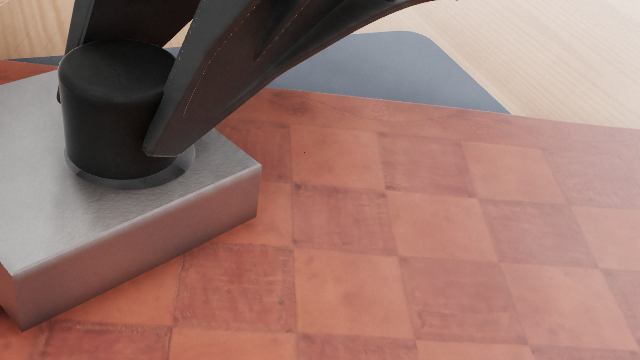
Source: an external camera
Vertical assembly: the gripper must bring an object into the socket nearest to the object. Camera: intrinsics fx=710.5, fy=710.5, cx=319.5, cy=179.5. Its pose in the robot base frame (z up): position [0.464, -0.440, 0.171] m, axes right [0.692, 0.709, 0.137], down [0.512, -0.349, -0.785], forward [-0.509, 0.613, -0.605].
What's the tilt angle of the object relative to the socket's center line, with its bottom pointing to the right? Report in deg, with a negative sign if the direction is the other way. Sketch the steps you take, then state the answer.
Bottom at [124, 146]
20 mm back along its center line: [121, 79]
If it were straight, that would be at [121, 79]
The difference has a component of 0.0 px to the right
At about 4.27 px/mm, that's 0.0 / 4.27 = 0.0 mm
Its back end leans asin(0.0 / 20) = 0° that way
Answer: 0

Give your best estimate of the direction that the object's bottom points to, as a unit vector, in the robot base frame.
[0.00, 0.00, -1.00]

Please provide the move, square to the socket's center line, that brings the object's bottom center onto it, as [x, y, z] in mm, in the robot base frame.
[0.0, 1.9, 0.0]

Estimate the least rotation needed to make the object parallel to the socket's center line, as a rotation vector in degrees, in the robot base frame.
[0, 0, 0]

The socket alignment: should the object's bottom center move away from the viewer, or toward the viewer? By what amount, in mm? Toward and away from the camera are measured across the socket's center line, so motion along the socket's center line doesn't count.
Away, 1.0 mm

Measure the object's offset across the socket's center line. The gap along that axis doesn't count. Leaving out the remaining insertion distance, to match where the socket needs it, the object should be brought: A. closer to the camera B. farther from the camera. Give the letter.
B

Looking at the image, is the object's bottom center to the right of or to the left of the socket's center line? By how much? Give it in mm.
Left, 1.6 mm

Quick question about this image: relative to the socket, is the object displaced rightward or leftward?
It's displaced leftward.
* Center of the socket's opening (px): [131, 150]
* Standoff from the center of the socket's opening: 2.0 mm
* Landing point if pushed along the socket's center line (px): [124, 152]
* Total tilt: 0°
